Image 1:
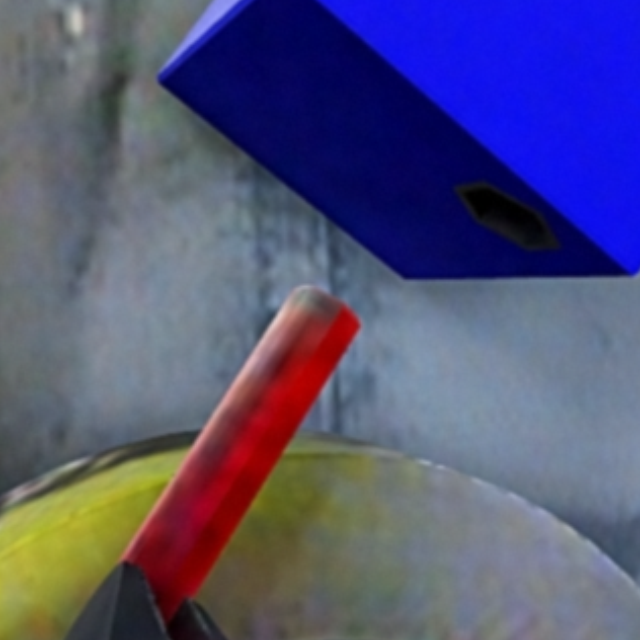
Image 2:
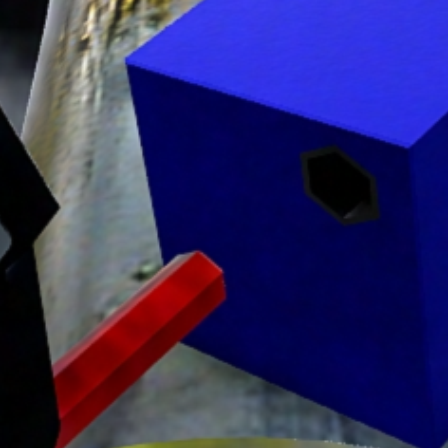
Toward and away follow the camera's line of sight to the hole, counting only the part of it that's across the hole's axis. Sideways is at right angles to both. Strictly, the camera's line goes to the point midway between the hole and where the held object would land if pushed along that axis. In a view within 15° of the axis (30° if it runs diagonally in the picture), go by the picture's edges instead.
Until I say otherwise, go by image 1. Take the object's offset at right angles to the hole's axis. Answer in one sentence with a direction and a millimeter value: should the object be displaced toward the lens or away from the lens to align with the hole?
It should be displaced 1.7 mm toward the lens.
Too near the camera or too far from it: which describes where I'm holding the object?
Too far from it.
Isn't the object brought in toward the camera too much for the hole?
No
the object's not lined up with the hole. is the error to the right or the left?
to the left
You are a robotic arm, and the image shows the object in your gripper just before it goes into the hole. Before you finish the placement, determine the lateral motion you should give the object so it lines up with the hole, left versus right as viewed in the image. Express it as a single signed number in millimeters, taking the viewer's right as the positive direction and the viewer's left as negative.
+9.1 mm
